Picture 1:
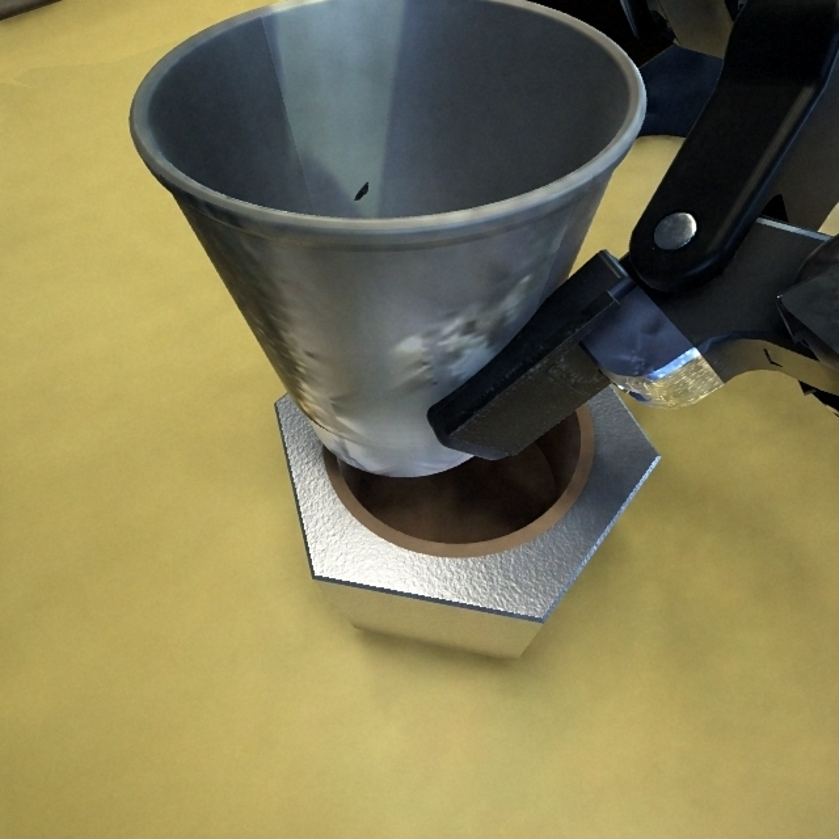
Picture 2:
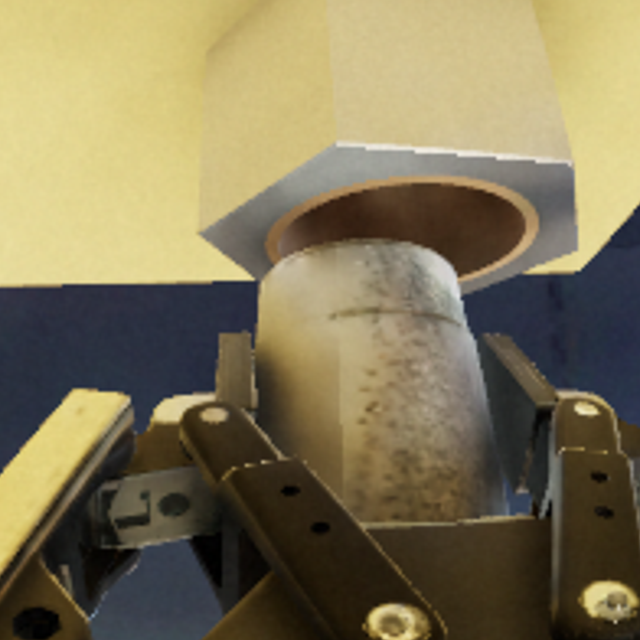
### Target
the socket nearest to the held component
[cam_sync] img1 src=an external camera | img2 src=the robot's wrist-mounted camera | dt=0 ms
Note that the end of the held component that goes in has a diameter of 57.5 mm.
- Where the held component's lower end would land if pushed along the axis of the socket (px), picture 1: (409, 408)
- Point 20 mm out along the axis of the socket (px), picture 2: (409, 323)
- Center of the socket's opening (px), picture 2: (402, 244)
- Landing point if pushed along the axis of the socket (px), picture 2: (356, 257)
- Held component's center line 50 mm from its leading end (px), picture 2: (368, 484)
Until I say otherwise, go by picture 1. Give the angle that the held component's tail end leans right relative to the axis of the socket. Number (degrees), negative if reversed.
3
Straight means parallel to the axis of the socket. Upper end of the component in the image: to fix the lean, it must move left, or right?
left
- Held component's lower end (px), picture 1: (407, 394)
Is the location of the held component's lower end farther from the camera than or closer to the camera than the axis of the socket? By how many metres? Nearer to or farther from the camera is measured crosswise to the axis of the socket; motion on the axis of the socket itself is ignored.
Farther, 0.0066 m
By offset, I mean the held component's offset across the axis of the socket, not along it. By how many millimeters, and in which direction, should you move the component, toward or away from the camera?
6.6 mm toward the camera
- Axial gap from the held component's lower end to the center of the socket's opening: 0.0064 m
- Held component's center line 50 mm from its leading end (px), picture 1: (397, 215)
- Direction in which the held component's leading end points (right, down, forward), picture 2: [-0.01, -0.91, 0.42]
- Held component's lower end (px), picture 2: (357, 281)
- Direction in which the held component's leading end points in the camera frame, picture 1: [0.01, 0.56, 0.83]
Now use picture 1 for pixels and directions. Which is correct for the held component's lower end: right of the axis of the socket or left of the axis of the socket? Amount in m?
Left, 0.0116 m
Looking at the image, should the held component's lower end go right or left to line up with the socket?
Right
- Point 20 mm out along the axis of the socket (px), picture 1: (456, 379)
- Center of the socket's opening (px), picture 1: (456, 427)
